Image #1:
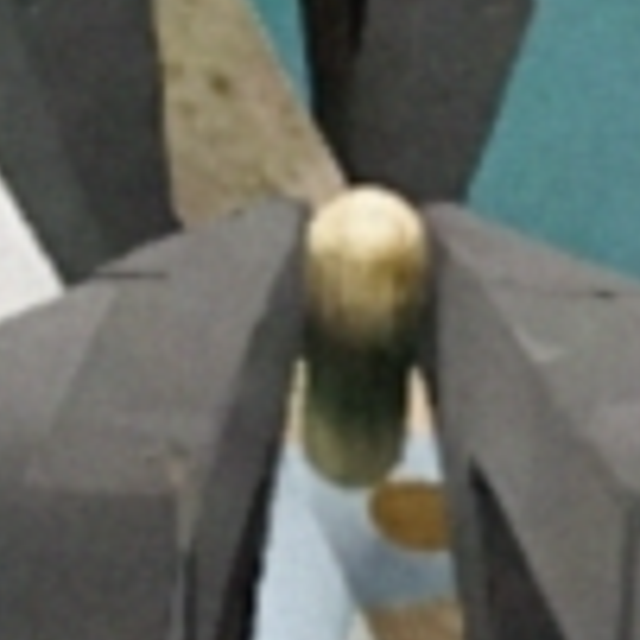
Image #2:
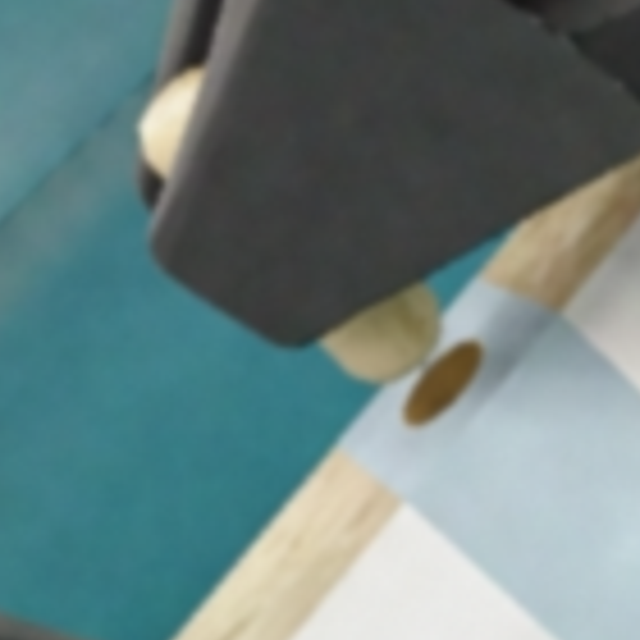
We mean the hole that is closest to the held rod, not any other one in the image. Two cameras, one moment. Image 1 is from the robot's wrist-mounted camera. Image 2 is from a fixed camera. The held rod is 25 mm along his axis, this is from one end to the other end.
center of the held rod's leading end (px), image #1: [352, 457]
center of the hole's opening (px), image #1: [417, 515]
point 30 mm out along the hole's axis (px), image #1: [512, 212]
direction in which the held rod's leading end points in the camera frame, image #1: [-0.03, 0.65, 0.76]
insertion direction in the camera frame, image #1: [-0.19, 0.74, 0.65]
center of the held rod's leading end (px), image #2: [403, 347]
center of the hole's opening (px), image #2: [442, 383]
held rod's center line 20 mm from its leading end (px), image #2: [225, 152]
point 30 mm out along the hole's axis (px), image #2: [137, 117]
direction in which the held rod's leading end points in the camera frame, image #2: [0.61, 0.67, 0.42]
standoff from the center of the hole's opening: 7 mm
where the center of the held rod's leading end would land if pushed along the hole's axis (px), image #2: [472, 407]
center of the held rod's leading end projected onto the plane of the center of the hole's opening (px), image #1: [334, 521]
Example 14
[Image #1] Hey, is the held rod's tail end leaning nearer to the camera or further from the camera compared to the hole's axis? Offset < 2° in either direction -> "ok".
nearer
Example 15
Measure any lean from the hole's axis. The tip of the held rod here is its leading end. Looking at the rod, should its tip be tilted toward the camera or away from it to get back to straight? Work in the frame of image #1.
toward
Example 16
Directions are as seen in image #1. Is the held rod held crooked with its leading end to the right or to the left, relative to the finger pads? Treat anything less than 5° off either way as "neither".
neither
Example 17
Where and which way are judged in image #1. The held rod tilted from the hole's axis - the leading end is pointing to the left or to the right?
right
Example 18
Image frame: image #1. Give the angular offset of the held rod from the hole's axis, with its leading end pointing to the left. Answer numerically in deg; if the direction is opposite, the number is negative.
-7
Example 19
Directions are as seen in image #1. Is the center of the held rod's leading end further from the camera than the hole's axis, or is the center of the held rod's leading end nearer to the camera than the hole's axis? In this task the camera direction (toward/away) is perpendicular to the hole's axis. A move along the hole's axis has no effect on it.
nearer
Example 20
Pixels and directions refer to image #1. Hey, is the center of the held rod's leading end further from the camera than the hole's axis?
no
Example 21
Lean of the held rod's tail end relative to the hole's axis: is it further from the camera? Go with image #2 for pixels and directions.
no
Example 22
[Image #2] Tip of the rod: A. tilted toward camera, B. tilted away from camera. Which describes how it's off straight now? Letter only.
B
